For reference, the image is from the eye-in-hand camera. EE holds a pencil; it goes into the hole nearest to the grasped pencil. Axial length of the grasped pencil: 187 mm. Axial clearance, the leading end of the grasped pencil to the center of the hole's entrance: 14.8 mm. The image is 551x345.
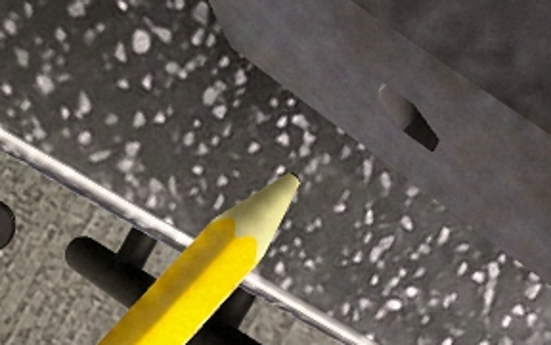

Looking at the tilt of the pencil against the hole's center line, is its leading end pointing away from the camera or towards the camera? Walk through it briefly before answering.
If it were straight, the pencil would be seen about 78° from end-on
It's seen about 68° from end-on
Its rear end leans 78 - 68 = 10° towards the camera, so its leading end points away from the camera
=> away
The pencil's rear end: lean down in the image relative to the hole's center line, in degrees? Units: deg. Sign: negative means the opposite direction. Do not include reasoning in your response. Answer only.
4
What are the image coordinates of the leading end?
(295, 176)
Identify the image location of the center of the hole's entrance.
(407, 117)
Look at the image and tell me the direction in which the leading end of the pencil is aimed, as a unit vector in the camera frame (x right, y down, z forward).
[0.64, -0.67, 0.37]
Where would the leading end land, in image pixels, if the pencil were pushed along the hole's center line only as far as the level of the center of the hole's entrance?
(386, 92)
